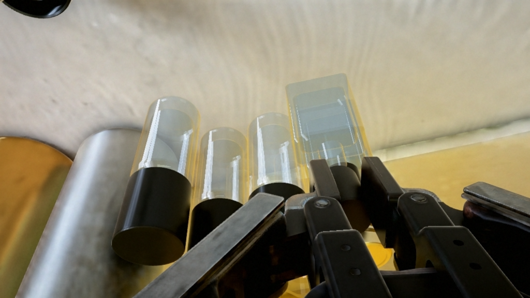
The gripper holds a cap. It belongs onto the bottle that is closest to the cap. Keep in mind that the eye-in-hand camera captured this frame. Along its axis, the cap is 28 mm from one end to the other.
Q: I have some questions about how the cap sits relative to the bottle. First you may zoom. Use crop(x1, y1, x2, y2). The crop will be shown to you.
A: crop(250, 120, 400, 270)
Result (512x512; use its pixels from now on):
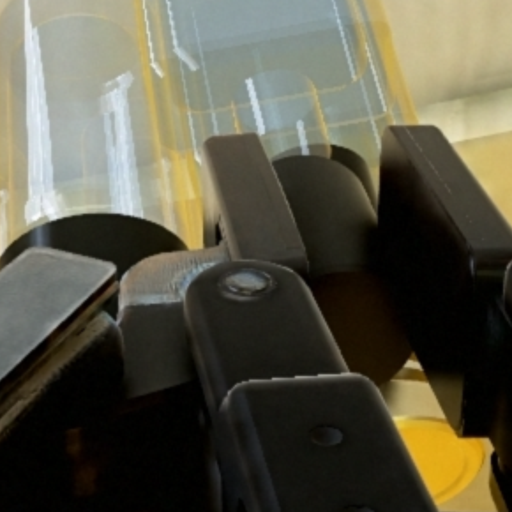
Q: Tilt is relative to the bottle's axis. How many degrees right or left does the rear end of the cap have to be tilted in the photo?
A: 4° left.
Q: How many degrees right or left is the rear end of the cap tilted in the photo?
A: 4° right.
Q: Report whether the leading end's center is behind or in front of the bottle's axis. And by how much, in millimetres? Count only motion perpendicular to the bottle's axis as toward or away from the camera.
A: behind, 2 mm
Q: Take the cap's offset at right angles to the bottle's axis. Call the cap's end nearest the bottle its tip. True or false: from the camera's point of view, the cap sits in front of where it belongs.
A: False
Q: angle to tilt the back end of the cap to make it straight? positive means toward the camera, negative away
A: -17°
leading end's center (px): (298, 215)
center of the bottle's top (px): (286, 157)
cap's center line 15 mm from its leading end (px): (320, 277)
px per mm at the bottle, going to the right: 7.2
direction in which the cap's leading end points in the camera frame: [-0.02, -0.45, 0.89]
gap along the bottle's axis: 9 mm
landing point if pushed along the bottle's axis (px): (288, 168)
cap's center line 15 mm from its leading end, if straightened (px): (318, 303)
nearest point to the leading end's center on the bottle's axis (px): (297, 204)
